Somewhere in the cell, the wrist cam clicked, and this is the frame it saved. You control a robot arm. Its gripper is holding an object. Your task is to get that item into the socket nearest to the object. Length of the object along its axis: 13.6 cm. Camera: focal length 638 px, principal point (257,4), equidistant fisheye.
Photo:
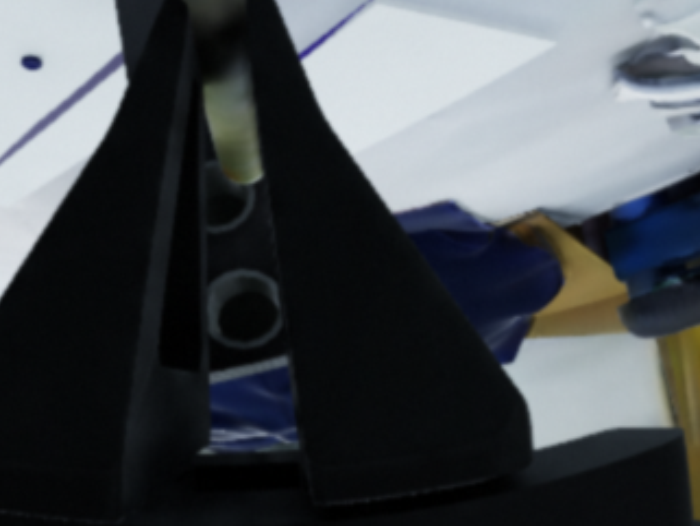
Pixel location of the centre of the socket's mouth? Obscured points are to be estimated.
(214,195)
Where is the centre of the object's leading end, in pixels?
(245,169)
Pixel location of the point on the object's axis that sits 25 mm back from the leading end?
(235,113)
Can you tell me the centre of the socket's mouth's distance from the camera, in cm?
14.9 cm
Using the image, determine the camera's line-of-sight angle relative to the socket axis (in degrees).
19.6
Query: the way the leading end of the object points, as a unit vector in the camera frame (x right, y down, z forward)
[0.07, 0.66, 0.74]
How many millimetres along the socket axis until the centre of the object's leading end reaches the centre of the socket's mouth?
1 mm
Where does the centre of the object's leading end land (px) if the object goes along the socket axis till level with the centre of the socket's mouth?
(246,171)
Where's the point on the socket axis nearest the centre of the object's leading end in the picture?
(214,194)
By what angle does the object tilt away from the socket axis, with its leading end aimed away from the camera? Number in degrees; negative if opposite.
-6.1
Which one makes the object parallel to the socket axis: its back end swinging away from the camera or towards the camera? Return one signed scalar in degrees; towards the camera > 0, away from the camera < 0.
6.1
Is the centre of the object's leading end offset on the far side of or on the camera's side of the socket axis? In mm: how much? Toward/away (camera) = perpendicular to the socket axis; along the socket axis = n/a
4 mm to the far side
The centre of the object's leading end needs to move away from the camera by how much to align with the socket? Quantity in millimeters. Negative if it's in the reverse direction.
-4
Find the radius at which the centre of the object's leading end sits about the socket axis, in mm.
9
